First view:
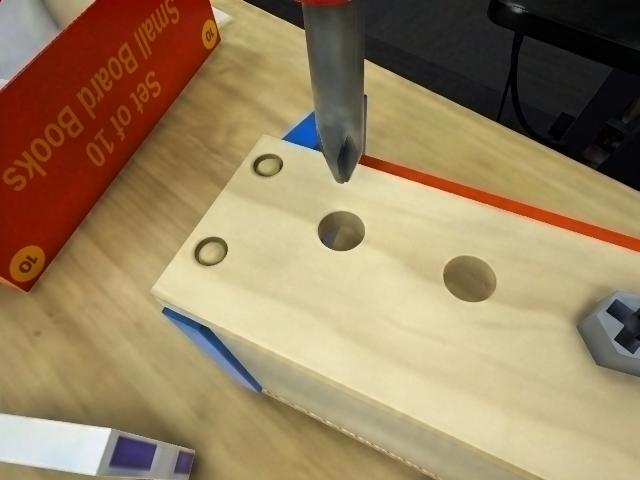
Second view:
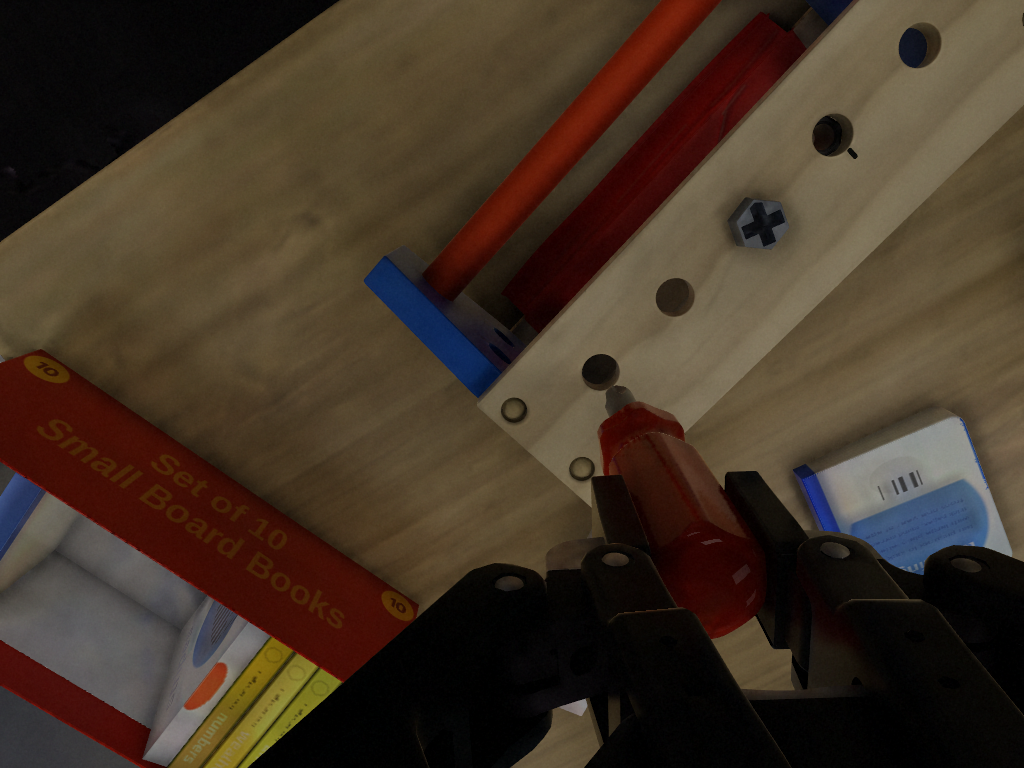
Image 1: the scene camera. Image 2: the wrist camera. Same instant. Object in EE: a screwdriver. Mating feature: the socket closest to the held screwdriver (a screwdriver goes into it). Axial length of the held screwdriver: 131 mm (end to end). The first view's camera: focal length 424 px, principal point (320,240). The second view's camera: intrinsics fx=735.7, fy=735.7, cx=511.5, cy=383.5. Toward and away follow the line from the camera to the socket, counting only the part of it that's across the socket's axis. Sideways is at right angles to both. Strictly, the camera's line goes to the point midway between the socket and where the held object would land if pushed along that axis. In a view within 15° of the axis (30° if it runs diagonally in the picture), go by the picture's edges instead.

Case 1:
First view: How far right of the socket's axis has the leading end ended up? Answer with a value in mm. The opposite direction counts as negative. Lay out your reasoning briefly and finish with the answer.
Leading end at (342,178), socket at (341,230)
Gap along the axis ≈ 27.6 mm
Pushed straight in, it lands at (344,233)
Its miss has a component of 2.8 px right
Scale that way ≈ 3.2 px/mm
Offset = 2.8 / 3.2 = 0.9 mm
=> 0.9

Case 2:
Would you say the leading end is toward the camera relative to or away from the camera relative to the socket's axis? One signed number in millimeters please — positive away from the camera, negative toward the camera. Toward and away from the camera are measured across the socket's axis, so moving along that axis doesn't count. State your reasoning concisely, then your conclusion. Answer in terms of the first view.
The first view: leading end at (342,178), socket at (341,230)
The second view: leading end at (613,390), socket at (600,372)
Let g be the gap along the axis, d the offset away from the first view's camera, and s the offset to the right in the first view
s ≈ 0.9 mm
In the first view it looks 13.3 mm out along the axis: 0.53 g + 0.85 d - 0.01 s = 13.3
In the second view it looks 7.8 mm out along the axis: 0.27 g - 0.64 d - 0.72 s = 7.8
Solving: g = 27.6 mm, d = -1.6 mm
=> -1.6
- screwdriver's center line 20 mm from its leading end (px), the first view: (339,120)
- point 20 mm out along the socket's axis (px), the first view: (339,191)
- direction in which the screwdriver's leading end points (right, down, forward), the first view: [0.08, 0.50, 0.86]
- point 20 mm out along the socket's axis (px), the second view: (606,385)
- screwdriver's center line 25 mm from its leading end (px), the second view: (624,412)
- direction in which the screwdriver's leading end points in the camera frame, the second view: [0.00, -0.28, 0.96]
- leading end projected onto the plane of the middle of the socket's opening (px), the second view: (604,371)
